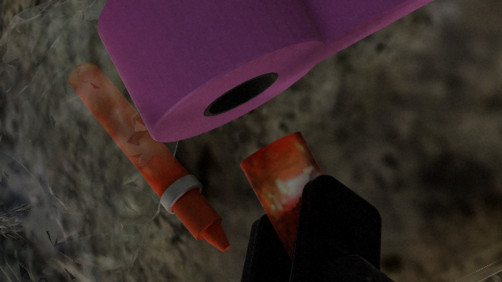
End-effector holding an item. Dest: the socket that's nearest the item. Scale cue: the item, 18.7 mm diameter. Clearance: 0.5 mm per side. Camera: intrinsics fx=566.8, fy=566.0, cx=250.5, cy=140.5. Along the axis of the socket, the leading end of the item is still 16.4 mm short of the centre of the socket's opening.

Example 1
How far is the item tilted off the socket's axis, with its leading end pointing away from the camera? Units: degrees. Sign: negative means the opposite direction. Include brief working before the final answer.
If it were straight, the item would be seen about 83° from end-on
It's seen about 83° from end-on
Its rear end leans 83 - 83 = 0°
Answer: 0
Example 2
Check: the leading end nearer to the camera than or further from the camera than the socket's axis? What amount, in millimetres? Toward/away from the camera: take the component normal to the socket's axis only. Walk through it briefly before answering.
Leading end at (270, 148), socket at (241, 95)
Gap along the axis ≈ 16.4 mm
Pushed straight in, it lands at (242, 96)
Its miss has a component of 2.0 px further from the camera
Scale that way ≈ 0.81 px/mm
Offset = 2.0 / 0.81 = 2.5 mm
Answer: further, 2.5 mm
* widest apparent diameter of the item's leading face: 69 px
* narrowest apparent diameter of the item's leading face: 9 px
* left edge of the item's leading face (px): (240, 165)
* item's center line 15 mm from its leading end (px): (296, 197)
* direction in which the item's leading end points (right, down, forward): [-0.47, -0.87, 0.15]
